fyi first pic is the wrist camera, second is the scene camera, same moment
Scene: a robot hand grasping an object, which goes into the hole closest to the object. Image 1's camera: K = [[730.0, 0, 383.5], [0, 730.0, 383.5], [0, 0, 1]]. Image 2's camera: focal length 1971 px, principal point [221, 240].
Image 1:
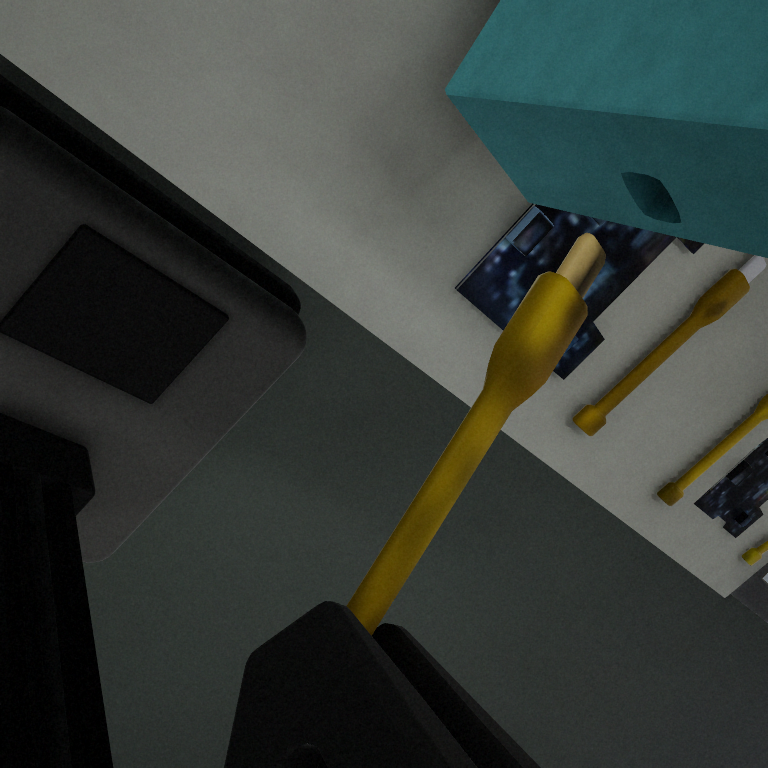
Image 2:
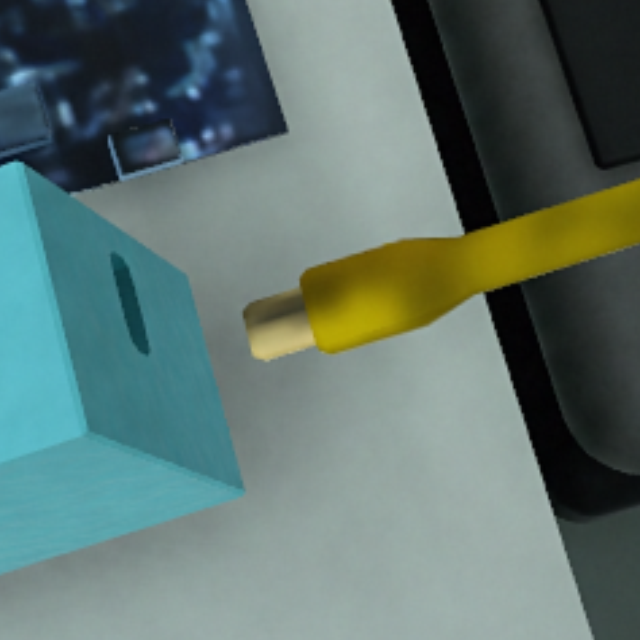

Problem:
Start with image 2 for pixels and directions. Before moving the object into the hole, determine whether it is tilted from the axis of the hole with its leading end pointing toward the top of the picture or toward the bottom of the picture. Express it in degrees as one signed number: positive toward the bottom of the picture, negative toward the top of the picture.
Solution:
-1

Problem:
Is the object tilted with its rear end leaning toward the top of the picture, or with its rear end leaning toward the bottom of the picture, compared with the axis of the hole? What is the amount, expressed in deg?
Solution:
1° down

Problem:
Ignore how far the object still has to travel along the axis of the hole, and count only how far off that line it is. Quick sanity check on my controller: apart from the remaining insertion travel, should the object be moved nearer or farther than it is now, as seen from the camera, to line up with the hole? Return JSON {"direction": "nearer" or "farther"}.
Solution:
{"direction": "farther"}

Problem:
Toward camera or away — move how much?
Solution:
4.0 mm away from the camera.
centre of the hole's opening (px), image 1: [651, 198]
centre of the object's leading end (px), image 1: [595, 244]
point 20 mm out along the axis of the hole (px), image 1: [578, 319]
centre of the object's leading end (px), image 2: [249, 334]
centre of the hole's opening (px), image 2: [130, 303]
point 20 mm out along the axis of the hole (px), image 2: [300, 244]
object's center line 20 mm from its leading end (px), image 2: [428, 277]
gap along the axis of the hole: 12.3 mm
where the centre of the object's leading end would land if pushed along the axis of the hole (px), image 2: [142, 370]
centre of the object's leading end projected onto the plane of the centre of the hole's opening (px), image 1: [644, 164]

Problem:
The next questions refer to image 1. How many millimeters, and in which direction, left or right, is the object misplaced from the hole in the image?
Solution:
3.2 mm, left

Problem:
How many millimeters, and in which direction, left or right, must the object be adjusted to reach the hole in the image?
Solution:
3.2 mm, right
